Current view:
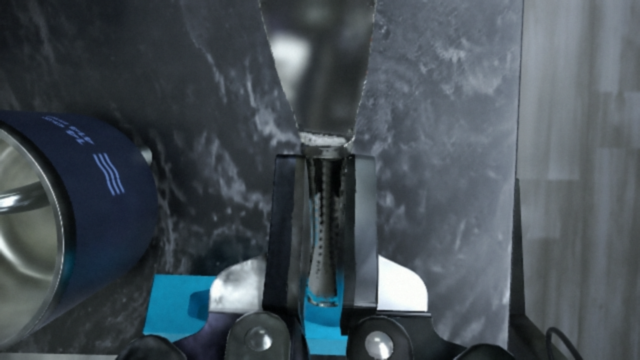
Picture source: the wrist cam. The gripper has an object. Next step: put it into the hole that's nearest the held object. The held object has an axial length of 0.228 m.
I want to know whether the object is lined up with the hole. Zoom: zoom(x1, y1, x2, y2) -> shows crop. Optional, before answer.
zoom(260, 190, 430, 360)
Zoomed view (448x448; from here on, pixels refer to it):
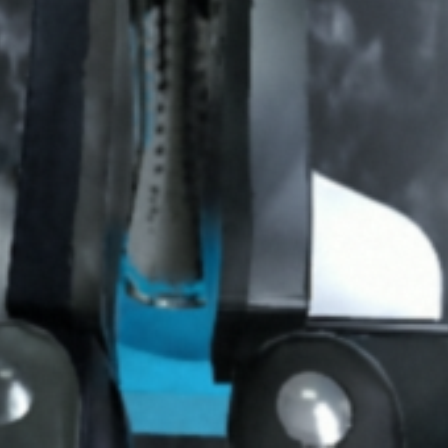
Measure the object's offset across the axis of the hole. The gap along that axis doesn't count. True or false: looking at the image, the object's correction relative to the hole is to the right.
True
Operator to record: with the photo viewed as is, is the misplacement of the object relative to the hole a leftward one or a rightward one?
Leftward
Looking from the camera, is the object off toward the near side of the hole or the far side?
Near side
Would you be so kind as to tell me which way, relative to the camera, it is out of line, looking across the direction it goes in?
Toward the camera
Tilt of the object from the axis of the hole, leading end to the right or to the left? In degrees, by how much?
Left, 1°
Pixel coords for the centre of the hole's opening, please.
(193, 314)
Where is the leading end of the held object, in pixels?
(176, 288)
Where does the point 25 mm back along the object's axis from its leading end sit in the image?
(176, 230)
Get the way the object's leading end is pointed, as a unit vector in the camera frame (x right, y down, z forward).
[0.01, 0.51, 0.86]
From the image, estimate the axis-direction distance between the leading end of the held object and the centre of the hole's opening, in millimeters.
18.2 mm
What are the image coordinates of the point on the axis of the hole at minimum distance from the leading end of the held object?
(194, 279)
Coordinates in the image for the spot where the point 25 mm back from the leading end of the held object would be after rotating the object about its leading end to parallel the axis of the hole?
(175, 232)
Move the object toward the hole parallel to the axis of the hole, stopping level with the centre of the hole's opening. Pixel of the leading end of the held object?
(177, 323)
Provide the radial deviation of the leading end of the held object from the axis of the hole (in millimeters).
3.0 mm
